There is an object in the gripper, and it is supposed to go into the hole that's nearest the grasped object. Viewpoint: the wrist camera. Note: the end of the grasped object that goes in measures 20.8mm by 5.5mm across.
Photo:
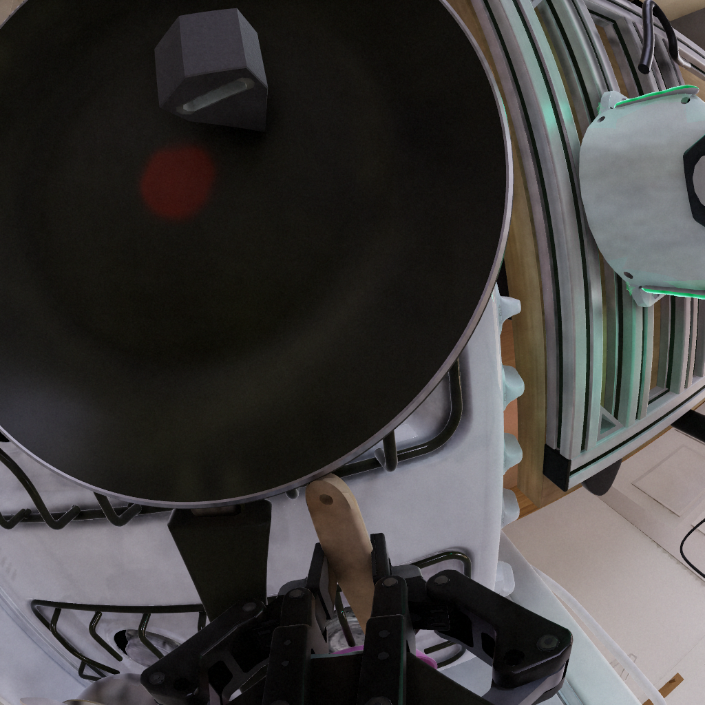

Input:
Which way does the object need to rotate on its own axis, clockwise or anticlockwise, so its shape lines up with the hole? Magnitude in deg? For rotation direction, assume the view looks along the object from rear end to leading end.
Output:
9.6° clockwise
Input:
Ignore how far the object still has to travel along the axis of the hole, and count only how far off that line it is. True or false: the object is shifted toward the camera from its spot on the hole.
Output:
False
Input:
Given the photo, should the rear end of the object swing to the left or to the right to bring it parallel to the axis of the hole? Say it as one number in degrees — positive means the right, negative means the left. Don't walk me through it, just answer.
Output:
-0.6
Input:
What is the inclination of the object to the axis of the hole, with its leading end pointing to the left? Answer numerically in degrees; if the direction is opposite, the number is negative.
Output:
+0.6
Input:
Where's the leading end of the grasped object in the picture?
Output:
[322, 476]
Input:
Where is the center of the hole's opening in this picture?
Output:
[214, 96]
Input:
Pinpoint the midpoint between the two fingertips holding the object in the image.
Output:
[353, 552]
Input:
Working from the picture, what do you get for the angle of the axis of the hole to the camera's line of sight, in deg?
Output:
60.8
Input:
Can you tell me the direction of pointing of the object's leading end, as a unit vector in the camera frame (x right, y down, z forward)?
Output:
[-0.22, -0.94, -0.27]
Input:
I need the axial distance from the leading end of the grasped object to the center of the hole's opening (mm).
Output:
141.0
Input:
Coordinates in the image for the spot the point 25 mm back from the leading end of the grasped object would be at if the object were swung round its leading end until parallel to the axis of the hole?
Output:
[337, 521]
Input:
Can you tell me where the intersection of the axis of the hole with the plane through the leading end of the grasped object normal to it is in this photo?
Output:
[312, 488]
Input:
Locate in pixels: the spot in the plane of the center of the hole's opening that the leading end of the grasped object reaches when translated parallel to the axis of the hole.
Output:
[229, 101]
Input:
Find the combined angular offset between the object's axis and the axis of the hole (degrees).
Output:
0.6
